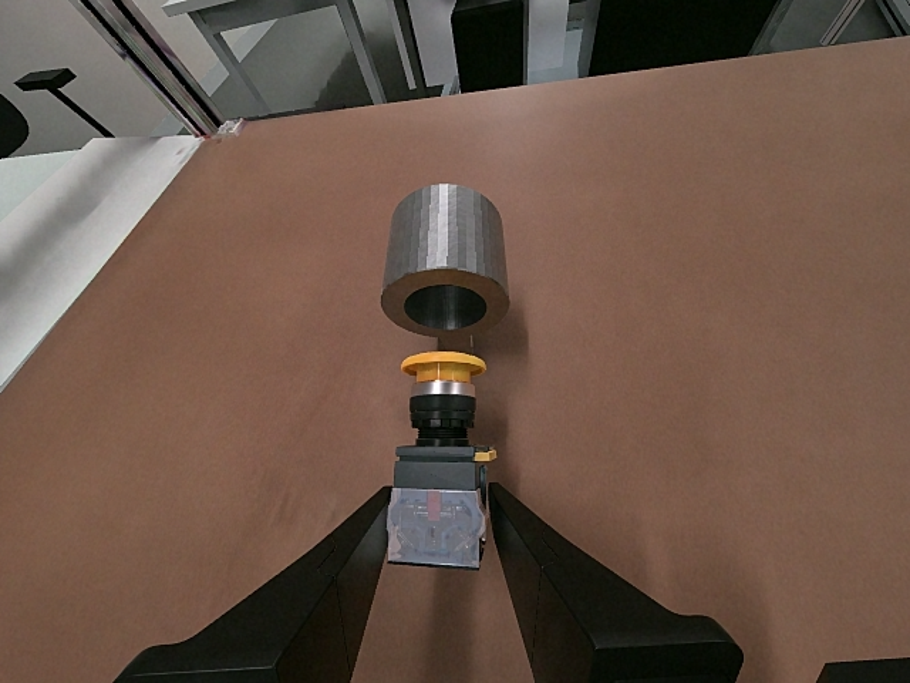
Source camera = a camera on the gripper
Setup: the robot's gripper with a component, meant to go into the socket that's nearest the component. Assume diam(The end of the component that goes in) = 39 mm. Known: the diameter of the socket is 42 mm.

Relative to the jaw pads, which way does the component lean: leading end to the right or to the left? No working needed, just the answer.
right
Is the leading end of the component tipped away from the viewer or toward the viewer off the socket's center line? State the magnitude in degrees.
toward, 8°
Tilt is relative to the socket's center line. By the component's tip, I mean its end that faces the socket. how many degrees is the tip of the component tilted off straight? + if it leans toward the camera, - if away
+8°
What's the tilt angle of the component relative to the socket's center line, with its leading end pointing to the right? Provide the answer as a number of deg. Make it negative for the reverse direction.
0
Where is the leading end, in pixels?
(443, 358)
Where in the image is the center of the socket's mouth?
(445, 309)
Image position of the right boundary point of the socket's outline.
(486, 310)
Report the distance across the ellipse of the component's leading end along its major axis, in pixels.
70 px
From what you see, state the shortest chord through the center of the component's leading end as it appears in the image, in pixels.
18 px
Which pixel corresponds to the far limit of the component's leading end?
(443, 366)
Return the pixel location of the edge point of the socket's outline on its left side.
(404, 308)
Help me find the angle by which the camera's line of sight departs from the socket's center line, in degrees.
58°
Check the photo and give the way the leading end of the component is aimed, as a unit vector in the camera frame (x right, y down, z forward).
[0.00, -0.95, 0.31]
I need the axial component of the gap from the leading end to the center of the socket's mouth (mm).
26.8 mm
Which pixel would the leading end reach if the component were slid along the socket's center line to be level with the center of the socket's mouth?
(444, 310)
